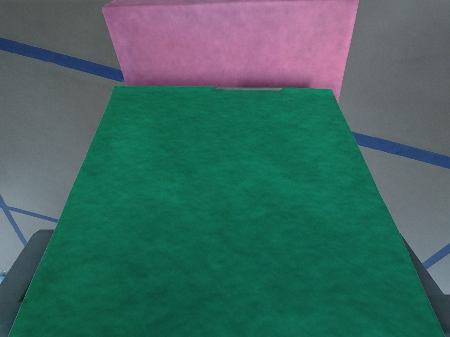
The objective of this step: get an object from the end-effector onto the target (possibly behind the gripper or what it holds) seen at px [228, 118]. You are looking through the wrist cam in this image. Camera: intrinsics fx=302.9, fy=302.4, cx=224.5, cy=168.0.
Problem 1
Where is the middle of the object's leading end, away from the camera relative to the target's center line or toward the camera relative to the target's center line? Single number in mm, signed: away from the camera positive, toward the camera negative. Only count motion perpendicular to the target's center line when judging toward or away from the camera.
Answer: 7.5
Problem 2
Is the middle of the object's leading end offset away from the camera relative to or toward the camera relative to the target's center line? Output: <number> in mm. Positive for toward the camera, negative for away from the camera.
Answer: -7.5
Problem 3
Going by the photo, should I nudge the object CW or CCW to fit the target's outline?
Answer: Nudge it 7° CCW.
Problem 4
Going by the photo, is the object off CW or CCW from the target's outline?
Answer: It's off 7° CW.
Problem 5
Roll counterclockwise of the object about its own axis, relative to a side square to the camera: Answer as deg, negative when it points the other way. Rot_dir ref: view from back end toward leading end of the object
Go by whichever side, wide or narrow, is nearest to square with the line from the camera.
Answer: -4
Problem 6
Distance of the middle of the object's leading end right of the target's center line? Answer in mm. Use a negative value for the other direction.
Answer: 2.7
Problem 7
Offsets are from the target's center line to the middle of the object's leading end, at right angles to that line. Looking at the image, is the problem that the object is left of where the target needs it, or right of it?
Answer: It's right of it.
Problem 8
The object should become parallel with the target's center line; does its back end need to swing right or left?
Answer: left
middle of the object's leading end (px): (222, 171)
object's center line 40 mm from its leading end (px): (231, 335)
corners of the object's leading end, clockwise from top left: (111, 85), (336, 87), (289, 224), (147, 226)
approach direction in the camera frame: [0.19, -0.68, 0.71]
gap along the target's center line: 13.7 mm
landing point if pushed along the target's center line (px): (231, 140)
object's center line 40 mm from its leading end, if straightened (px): (176, 328)
